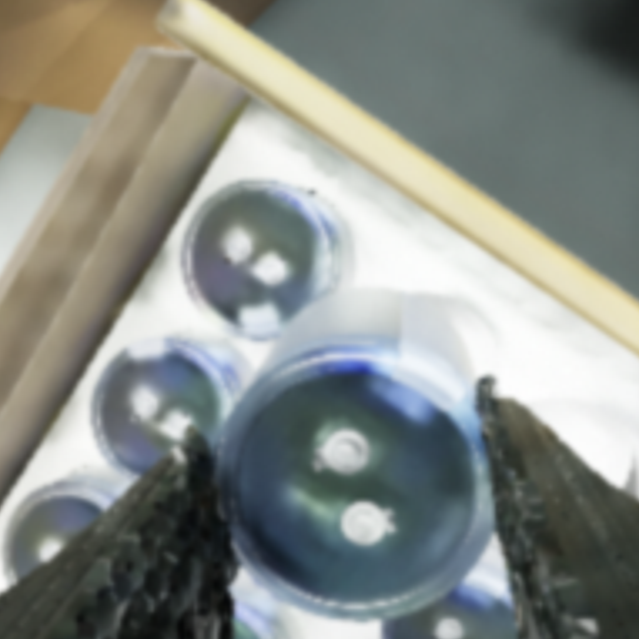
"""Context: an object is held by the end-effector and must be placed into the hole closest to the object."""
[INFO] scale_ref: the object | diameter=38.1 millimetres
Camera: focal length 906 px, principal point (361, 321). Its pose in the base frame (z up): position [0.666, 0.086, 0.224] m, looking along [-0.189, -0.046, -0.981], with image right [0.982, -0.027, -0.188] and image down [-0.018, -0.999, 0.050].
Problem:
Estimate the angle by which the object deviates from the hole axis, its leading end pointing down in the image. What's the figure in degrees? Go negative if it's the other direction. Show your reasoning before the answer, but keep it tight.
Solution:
Leading end at (371, 387)
50 mm back along its center line: (355, 490)
If it were straight, that would be at (302, 435)
The difference has a component of 55.0 px down in the image
At about 7.68 px/mm, that's 55.0 / 7.68 = 7.2 mm
Its tail end leans asin(7.2 / 50) = 8° that way, so its leading end points up in the image
So: -8
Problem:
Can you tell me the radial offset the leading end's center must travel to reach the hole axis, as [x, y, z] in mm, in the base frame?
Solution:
[1.4, -3.3, 0.0]
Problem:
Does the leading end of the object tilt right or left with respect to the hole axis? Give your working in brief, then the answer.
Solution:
Leading end at (371, 387)
50 mm back along its center line: (355, 490)
If it were straight, that would be at (302, 435)
The difference has a component of 51.4 px right
At about 7.57 px/mm, that's 51.4 / 7.57 = 6.8 mm
Its tail end leans asin(6.8 / 50) = 8° that way, so its leading end points left
So: Left
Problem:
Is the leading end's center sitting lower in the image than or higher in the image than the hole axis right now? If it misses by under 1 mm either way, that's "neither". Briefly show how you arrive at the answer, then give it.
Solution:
Leading end at (371, 387), hole at (420, 370)
Gap along the axis ≈ 61.7 mm
Pushed straight in, it lands at (415, 357)
Its miss has a component of 13.0 px up in the image
Scale that way ≈ 3.99 px/mm
Offset = 13.0 / 3.99 = 3.3 mm
So: Higher
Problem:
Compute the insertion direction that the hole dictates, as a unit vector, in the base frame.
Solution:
[0.00, 0.00, -1.00]
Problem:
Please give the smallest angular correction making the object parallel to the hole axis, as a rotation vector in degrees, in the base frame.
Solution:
[-8, -8, 0]
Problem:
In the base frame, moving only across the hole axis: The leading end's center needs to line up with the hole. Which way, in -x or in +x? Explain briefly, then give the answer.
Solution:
Move right ≈ 1.4 mm, along [1.00, -0.03, 0.00]
Move down in the image ≈ 3.3 mm, along [-0.03, -1.00, 0.00]
x: 1.4 × 1.0 + 3.3 × -0.03 = 1.3 mm
So: +x
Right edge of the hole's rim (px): (501, 372)
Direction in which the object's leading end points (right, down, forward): [0.05, -0.19, 0.98]
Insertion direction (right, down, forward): [0.19, -0.05, 0.98]
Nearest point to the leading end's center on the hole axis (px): (378, 405)
